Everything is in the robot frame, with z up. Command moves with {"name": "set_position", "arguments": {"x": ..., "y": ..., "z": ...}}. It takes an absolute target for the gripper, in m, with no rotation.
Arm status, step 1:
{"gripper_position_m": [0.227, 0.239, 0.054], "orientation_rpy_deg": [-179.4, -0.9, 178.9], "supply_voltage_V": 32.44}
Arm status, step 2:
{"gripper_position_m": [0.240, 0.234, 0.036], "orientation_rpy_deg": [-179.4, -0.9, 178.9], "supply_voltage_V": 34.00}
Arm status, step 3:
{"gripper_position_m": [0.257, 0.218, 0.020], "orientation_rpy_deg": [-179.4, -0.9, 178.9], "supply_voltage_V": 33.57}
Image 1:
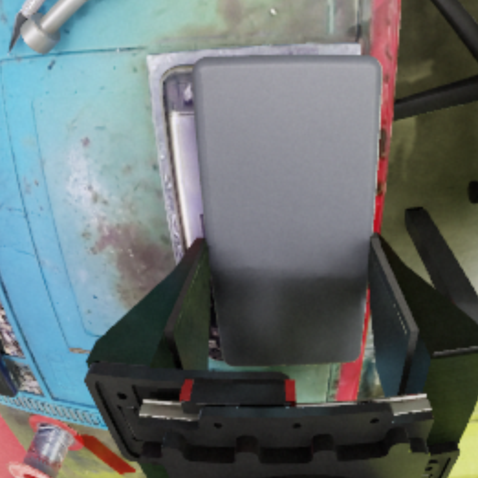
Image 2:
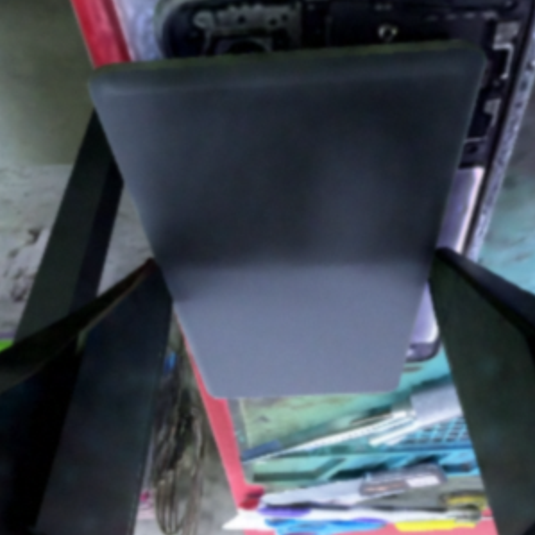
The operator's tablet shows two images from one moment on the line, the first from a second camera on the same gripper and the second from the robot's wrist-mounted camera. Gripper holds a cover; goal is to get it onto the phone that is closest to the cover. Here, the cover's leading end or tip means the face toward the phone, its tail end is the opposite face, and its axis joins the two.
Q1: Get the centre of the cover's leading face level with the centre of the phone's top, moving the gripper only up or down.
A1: {"name": "set_position", "arguments": {"x": 0.257, "y": 0.218, "z": 0.014}}
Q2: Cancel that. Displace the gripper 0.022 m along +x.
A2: {"name": "set_position", "arguments": {"x": 0.279, "y": 0.218, "z": 0.020}}
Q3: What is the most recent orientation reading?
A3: [-179.4, -0.9, 178.9]
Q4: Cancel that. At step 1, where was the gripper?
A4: [0.227, 0.239, 0.054]
